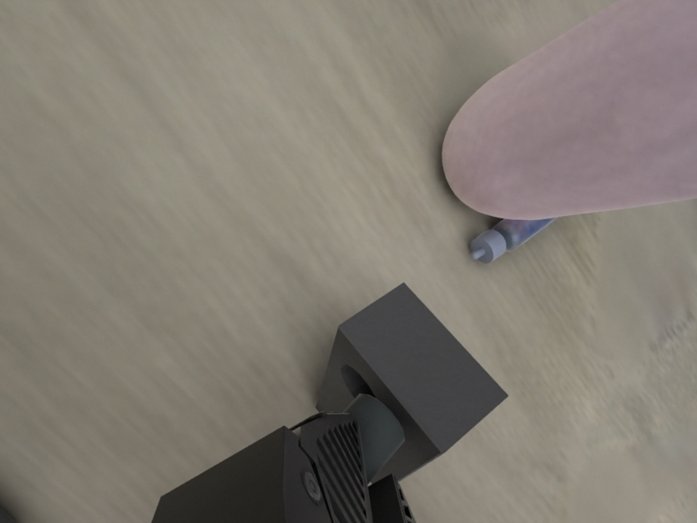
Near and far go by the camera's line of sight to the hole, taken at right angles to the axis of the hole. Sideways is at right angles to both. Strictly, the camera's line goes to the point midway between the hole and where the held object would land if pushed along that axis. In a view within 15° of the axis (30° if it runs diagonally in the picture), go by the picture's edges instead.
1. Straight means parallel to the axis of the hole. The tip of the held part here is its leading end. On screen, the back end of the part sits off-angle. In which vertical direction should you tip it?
Up
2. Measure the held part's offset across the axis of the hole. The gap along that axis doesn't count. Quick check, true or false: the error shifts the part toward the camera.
True
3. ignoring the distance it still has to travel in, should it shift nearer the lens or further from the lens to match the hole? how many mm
further from the lens, 14 mm
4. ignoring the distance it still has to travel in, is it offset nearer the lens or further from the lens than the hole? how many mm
nearer the lens, 14 mm
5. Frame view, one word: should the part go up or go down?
up
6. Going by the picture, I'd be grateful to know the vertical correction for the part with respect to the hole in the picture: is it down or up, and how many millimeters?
Up, 10 mm
